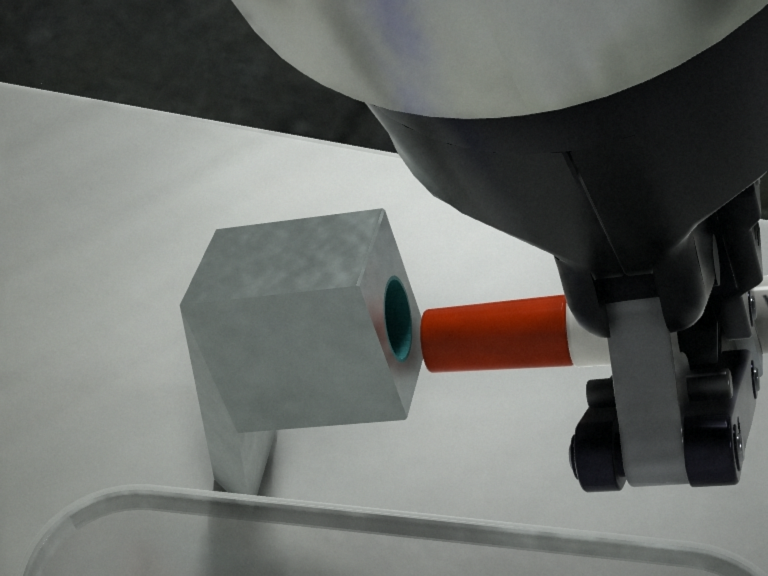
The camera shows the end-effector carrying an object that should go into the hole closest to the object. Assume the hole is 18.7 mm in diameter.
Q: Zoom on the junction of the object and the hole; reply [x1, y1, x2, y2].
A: [330, 160, 640, 470]
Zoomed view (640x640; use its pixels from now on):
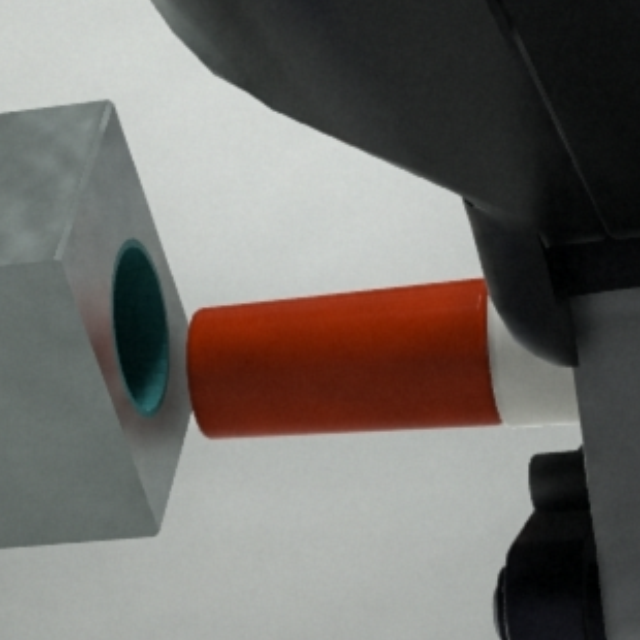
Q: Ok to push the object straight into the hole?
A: No. Tilt the object's rear end 3° toward the camera, pivoting on its leading end. Move the object 6.0 mm up in the image and 10.1 mm toward the camera. Then guide it straight in.
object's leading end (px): (201, 374)
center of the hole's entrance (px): (141, 328)
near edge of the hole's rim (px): (114, 330)
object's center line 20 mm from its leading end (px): (369, 361)
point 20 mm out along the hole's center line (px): (309, 311)
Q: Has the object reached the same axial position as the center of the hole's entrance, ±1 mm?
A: no
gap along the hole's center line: 3.5 mm
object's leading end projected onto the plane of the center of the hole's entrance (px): (173, 377)
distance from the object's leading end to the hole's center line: 11.7 mm
